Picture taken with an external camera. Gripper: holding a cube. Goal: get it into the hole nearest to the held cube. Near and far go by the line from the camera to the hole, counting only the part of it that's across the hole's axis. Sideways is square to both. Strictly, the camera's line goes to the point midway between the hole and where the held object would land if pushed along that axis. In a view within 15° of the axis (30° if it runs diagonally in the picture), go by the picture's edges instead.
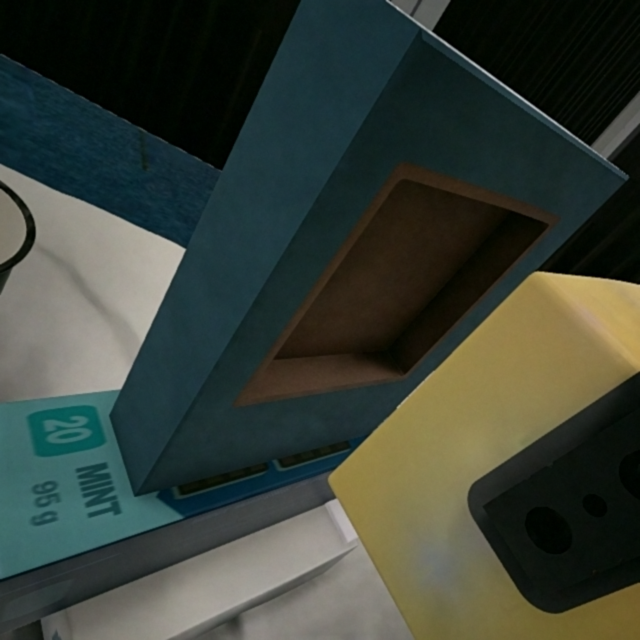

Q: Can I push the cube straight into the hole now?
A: No. Shift the cube 6.9 mm left and 3.0 mm away from the camera. Then slide it straight in.
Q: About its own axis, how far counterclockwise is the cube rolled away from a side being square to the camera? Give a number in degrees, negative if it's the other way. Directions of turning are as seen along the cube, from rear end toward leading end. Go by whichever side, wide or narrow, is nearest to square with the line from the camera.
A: +25
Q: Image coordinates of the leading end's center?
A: [491, 376]
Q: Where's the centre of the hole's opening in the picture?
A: [404, 308]
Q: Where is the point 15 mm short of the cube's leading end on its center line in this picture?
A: [531, 425]
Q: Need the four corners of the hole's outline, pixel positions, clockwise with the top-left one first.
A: [403, 173], [551, 223], [404, 375], [243, 399]
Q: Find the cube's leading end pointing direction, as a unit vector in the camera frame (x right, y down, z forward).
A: [-0.47, -0.73, 0.49]
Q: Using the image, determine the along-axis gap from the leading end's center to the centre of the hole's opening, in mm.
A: 31.4 mm
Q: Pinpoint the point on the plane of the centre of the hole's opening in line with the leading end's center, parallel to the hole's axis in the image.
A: [420, 289]
